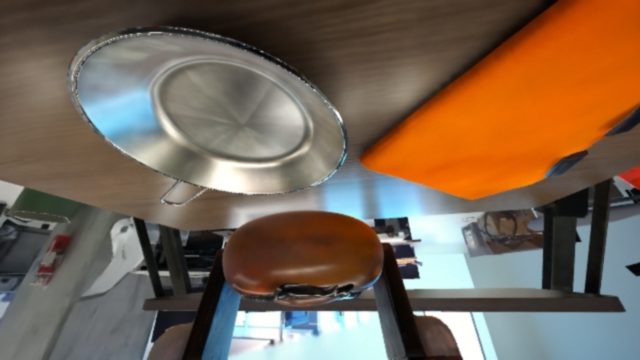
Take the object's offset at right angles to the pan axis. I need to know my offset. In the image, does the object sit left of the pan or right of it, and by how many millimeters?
Right of it, 40 mm

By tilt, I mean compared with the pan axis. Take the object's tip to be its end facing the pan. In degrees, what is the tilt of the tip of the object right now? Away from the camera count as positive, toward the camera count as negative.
+5°

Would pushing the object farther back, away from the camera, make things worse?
No

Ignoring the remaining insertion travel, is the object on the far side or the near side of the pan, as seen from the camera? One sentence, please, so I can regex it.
It is on the near side.

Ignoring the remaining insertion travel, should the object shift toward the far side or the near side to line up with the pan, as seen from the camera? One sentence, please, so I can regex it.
It should shift toward the far side.
